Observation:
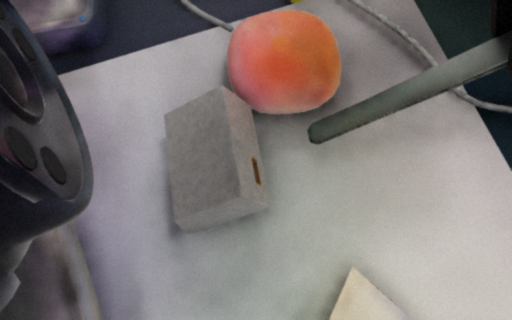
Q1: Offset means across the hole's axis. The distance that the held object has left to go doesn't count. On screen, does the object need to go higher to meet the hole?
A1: No
